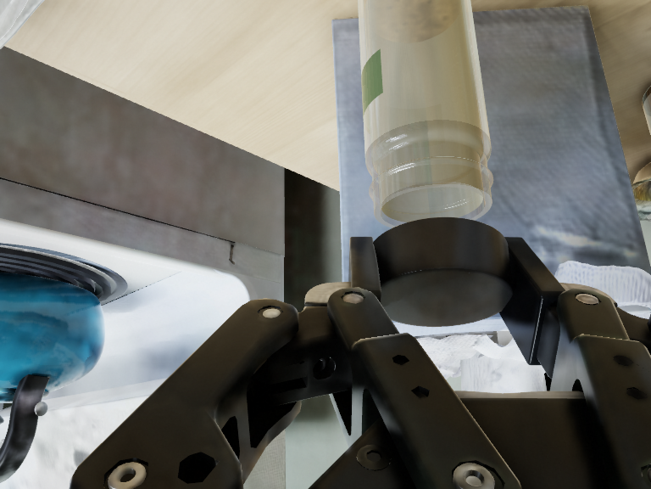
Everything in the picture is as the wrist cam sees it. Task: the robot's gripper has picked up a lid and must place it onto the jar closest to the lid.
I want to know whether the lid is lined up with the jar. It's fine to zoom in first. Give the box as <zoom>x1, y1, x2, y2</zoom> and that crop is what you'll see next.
<zoom>300, 120, 530, 350</zoom>
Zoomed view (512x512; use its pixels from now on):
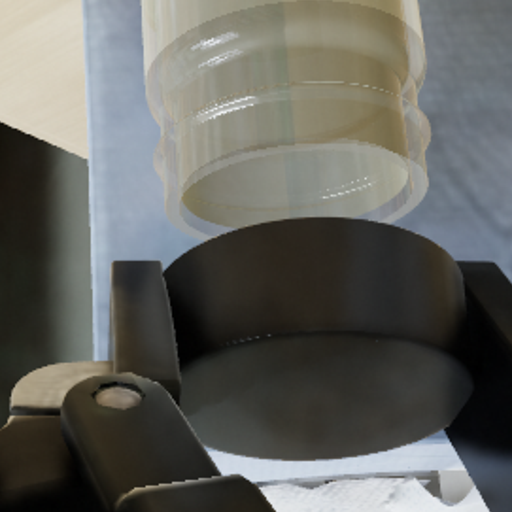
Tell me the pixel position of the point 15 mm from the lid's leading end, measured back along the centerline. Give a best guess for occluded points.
(311, 398)
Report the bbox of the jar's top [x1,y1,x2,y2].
[164, 142, 427, 249]
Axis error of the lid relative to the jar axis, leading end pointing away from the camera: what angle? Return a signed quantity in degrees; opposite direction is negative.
11
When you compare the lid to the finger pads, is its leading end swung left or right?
Right
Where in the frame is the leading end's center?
(304, 298)
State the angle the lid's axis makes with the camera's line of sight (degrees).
61°
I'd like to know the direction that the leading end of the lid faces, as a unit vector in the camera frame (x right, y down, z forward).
[0.04, -0.86, 0.51]
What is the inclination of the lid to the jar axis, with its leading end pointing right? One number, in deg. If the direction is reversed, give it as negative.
1
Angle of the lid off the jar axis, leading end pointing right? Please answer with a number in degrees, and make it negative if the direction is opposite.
1
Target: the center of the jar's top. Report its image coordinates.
(294, 201)
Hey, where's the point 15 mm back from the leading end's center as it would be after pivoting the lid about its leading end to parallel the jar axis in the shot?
(314, 405)
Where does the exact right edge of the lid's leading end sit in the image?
(463, 286)
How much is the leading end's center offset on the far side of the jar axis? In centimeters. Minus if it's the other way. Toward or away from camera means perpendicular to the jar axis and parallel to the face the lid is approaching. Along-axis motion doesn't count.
0.0
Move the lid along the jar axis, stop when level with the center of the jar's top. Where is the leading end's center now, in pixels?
(294, 201)
